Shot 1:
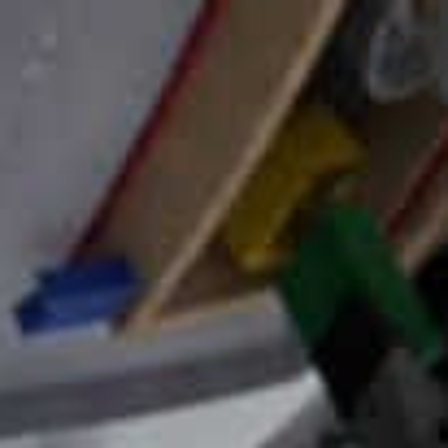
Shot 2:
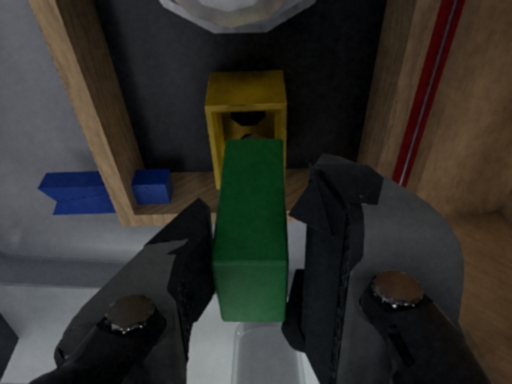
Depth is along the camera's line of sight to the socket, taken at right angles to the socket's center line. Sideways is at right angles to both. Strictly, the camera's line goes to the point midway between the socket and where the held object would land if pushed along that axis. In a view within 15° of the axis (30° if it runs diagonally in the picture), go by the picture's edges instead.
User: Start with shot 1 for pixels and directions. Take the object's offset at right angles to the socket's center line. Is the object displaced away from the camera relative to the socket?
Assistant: Yes

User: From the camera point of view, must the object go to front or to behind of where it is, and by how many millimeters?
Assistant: To front, 3 mm

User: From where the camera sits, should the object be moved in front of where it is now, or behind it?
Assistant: in front
